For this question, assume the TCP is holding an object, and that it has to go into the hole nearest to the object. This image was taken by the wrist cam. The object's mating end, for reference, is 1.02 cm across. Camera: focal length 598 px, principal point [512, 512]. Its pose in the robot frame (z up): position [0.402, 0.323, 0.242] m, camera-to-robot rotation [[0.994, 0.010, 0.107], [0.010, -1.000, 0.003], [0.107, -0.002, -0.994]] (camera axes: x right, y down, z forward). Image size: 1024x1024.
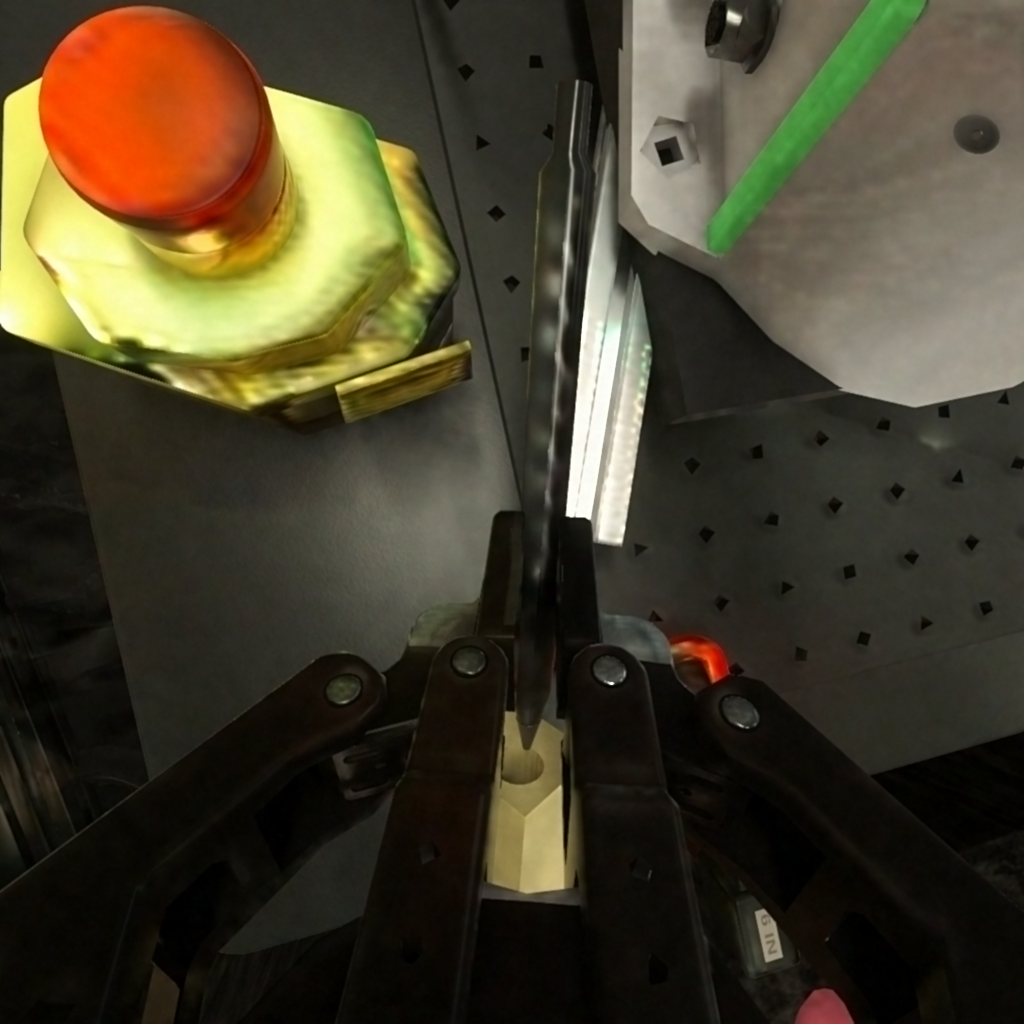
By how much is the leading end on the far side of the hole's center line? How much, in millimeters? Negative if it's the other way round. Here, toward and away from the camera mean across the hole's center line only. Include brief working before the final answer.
Leading end at [526, 747], hole at [518, 764]
Gap along the axis ≈ 9.2 mm
Pushed straight in, it lands at [524, 773]
Its miss has a component of 9.0 px closer to the camera
Scale that way ≈ 2.89 px/mm
Offset = 9.0 / 2.89 = 3.1 mm
Answer: -3.1
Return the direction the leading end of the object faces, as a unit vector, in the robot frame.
[0.00, -0.92, -0.39]
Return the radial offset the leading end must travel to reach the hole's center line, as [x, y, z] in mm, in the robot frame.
[-1.3, 1.3, -3.1]
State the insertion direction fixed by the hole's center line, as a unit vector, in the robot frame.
[0.00, -0.92, -0.38]
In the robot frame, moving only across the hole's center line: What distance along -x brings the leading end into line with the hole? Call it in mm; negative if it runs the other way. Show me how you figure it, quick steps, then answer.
Move right ≈ -1.8 mm, along [0.99, -0.06, 0.15]
Move farther from the camera ≈ 3.1 mm, along [0.17, 0.38, -0.91]
x: -1.8 × 0.99 + 3.1 × 0.17 = -1.3 mm
Answer: 1.3
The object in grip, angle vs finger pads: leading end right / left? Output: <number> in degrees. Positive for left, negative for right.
1
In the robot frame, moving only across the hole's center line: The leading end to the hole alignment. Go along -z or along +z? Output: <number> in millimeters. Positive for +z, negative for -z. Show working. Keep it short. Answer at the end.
Move right ≈ -1.8 mm, along [0.99, -0.06, 0.15]
Move farther from the camera ≈ 3.1 mm, along [0.17, 0.38, -0.91]
z: -1.8 × 0.15 + 3.1 × -0.91 = -3.1 mm
Answer: -3.1
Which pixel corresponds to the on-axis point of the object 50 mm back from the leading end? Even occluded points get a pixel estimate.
[538, 578]
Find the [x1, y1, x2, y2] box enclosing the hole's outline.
[492, 745, 544, 784]
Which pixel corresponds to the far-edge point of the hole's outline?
[519, 745]
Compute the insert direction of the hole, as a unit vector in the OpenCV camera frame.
[-0.05, 0.92, 0.38]
